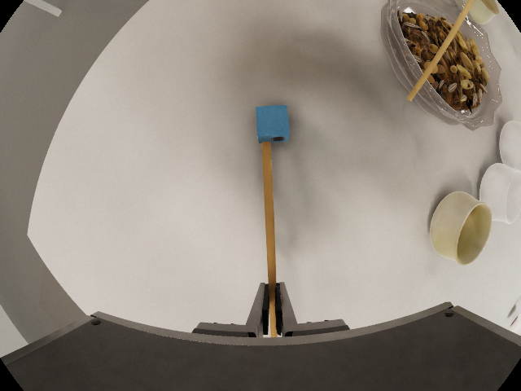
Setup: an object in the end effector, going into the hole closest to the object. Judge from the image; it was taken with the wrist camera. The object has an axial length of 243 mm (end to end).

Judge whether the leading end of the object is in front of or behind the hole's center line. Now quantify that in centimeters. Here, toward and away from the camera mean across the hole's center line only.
Unclear from this view: somewhere between 0.40 cm in front and 0.70 cm behind. A closer look or another angle would help.
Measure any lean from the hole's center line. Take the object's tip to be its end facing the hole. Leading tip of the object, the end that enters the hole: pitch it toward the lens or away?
Away
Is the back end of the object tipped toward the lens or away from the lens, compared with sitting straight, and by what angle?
Away from the lens, 3°
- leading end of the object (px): [265, 142]
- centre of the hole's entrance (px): [277, 139]
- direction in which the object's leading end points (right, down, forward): [-0.05, -1.00, 0.00]
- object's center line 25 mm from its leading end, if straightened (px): [267, 174]
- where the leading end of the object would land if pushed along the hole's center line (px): [265, 141]
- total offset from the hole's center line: 0.97 cm
